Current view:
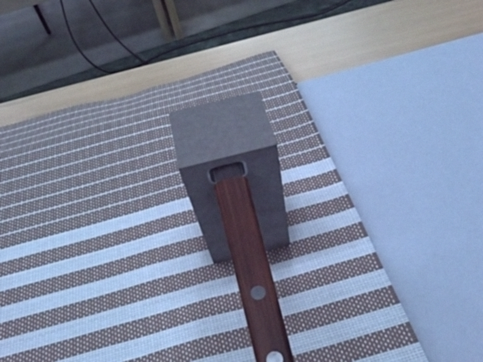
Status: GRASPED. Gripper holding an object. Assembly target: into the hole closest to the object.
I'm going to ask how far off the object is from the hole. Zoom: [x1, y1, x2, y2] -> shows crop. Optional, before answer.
[160, 100, 340, 280]
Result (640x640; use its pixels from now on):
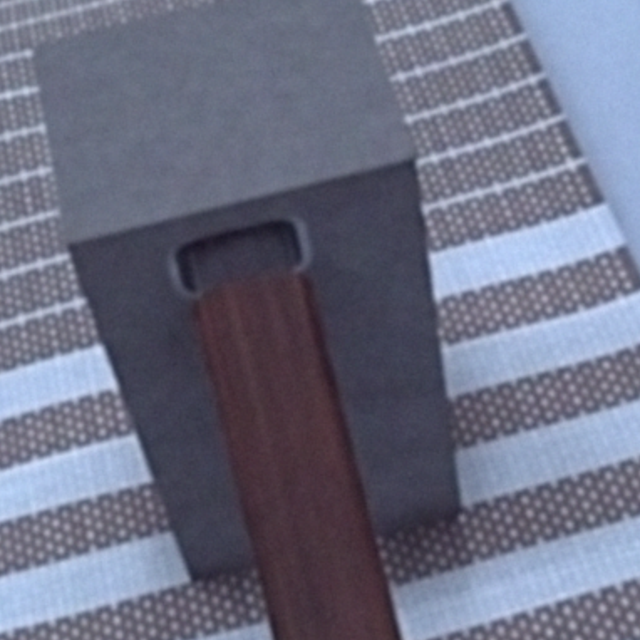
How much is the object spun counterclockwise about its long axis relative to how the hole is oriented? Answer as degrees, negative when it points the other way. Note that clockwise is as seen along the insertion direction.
-1
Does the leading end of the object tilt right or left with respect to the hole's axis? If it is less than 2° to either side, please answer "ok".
ok
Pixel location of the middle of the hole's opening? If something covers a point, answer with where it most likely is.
(239, 256)
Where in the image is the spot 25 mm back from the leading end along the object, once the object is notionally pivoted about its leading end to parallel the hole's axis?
(288, 446)
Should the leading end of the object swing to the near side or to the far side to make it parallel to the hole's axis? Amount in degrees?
0°
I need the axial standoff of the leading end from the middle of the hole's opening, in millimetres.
12 mm
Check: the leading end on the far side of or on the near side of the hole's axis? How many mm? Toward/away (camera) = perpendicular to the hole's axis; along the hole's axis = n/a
near side, 5 mm
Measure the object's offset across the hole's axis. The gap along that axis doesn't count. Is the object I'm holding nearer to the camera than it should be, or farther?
It's nearer than it should be.
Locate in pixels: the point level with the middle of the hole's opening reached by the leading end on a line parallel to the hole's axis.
(236, 232)
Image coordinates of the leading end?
(251, 296)
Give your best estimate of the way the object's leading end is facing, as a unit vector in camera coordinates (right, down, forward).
[-0.20, -0.74, 0.64]
